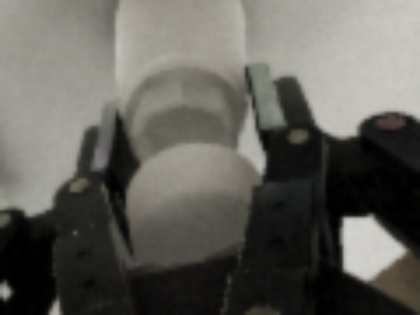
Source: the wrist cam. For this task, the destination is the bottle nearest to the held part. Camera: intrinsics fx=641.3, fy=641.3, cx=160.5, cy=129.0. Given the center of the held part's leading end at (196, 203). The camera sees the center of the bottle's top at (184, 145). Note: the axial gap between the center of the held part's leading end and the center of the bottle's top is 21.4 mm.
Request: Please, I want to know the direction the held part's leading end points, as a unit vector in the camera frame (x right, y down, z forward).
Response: [0.00, -0.55, 0.83]
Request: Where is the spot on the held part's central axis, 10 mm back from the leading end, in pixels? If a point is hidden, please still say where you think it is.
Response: (198, 233)
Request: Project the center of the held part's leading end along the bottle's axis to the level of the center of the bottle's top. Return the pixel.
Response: (192, 146)
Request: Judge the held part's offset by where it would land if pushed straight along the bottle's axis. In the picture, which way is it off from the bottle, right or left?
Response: right
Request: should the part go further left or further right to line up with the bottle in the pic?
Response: further left
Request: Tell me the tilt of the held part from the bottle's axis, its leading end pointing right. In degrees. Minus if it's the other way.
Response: 0
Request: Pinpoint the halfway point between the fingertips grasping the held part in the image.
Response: (191, 102)
